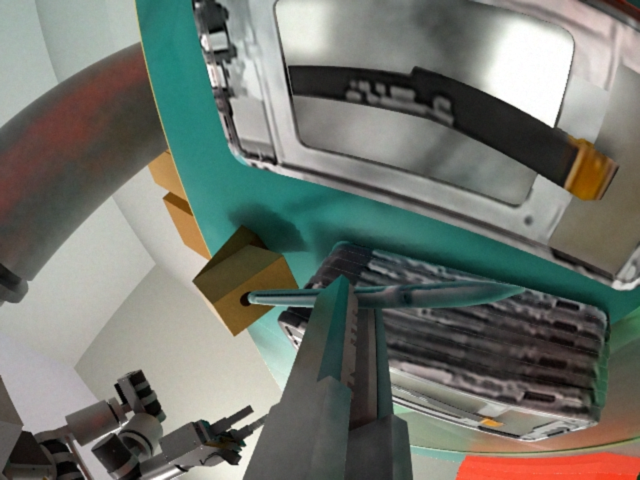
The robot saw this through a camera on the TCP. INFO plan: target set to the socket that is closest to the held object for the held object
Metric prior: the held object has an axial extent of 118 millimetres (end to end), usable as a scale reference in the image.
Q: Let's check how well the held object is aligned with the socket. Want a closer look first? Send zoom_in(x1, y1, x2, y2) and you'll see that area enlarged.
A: zoom_in(190, 240, 290, 340)
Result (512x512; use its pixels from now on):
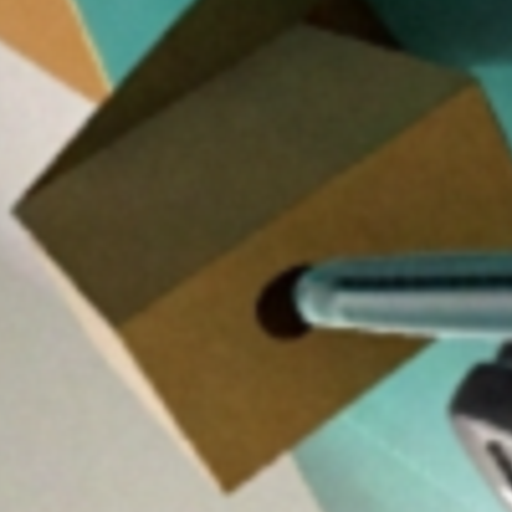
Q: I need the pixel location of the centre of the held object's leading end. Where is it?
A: [316, 289]
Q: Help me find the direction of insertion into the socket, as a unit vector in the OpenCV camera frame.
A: [-0.61, -0.10, 0.79]
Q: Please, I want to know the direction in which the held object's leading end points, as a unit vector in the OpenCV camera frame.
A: [-0.69, 0.15, 0.71]
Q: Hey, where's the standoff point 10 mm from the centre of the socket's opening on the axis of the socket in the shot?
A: [330, 329]
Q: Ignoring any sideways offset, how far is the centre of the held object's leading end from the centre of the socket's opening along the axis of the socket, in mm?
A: 10.2 mm
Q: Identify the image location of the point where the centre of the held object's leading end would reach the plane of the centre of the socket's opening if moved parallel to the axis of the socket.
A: [277, 262]
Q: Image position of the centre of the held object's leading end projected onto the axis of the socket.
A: [331, 330]
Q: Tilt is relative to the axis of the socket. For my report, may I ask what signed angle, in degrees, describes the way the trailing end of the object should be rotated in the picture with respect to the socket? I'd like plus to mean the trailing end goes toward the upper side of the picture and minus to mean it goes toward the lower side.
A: -14°
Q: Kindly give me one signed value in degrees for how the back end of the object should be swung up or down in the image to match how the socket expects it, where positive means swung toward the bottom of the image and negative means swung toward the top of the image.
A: +14°
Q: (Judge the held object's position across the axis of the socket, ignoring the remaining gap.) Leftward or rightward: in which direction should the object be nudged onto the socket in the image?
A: Rightward
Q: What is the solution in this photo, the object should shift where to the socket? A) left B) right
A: B
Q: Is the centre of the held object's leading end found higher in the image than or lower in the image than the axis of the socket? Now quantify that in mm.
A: Higher, 4.6 mm
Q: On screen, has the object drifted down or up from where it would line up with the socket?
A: Up
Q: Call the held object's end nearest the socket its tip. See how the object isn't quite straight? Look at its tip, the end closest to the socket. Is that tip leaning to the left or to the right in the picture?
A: Left
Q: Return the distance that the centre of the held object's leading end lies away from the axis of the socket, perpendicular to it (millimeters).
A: 4.8 mm
